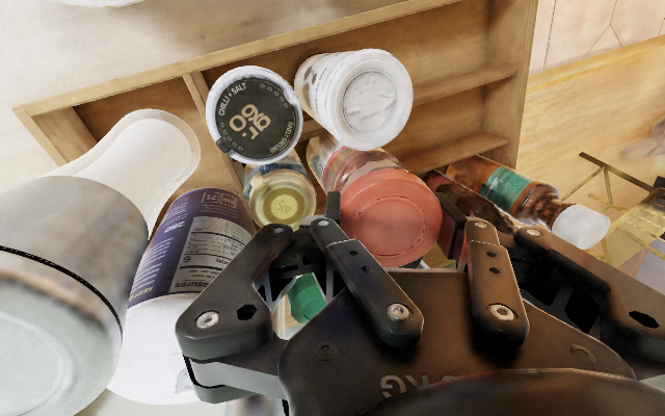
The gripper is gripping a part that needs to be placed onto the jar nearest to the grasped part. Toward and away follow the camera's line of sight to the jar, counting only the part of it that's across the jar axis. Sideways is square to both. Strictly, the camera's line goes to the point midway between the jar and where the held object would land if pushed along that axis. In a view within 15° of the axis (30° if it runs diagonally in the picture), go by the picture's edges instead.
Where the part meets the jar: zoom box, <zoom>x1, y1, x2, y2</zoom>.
<zoom>310, 110, 490, 290</zoom>
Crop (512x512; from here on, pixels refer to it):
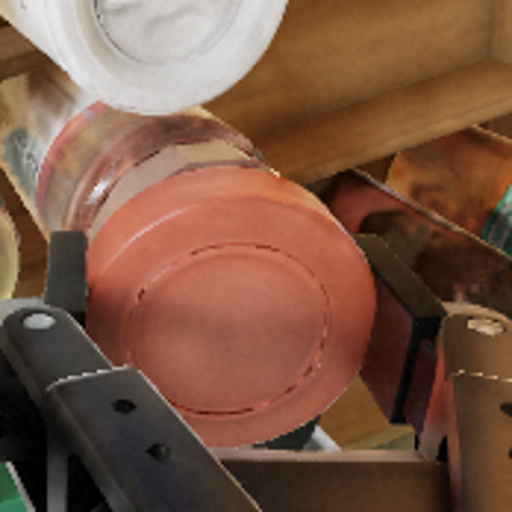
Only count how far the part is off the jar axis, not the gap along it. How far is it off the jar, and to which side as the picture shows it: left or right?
3 mm to the left
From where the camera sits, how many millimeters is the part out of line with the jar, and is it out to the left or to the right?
3 mm, to the left
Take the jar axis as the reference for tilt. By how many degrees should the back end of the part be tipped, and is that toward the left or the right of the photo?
11.4°, toward the right.
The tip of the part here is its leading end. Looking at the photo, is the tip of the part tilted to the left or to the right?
To the right.
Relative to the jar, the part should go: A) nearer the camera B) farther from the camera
B
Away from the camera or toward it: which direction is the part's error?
Toward the camera.
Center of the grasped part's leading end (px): (213, 296)
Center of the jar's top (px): (206, 264)
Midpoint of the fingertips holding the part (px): (205, 270)
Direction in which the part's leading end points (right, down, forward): [0.00, -0.48, 0.88]
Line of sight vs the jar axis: 37.6 degrees
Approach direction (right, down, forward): [-0.27, -0.46, 0.85]
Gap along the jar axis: 14 mm
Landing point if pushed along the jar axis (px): (184, 264)
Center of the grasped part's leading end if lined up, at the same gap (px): (235, 296)
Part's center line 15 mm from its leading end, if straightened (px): (247, 335)
